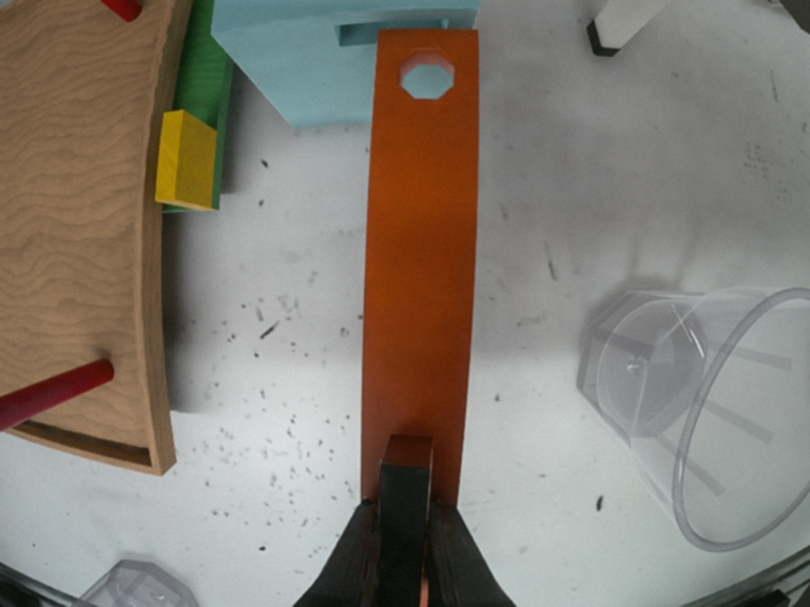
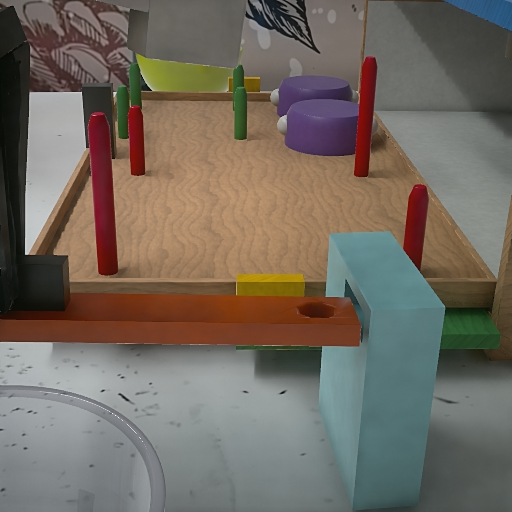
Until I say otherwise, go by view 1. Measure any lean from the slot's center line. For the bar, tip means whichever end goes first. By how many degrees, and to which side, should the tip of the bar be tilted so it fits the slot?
5° to the left

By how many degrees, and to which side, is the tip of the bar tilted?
5° to the right

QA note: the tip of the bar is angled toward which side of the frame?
Right

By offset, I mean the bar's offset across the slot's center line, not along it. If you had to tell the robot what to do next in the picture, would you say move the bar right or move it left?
I'd say move it left.

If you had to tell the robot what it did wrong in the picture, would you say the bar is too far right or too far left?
I'd say it's too far right.

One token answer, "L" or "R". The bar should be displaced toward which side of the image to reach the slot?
L

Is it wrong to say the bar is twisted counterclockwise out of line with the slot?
No

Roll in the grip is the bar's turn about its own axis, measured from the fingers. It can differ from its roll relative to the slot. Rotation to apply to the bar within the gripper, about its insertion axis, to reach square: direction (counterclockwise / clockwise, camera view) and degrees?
clockwise, 6°

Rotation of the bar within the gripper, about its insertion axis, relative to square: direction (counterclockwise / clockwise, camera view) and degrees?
counterclockwise, 6°
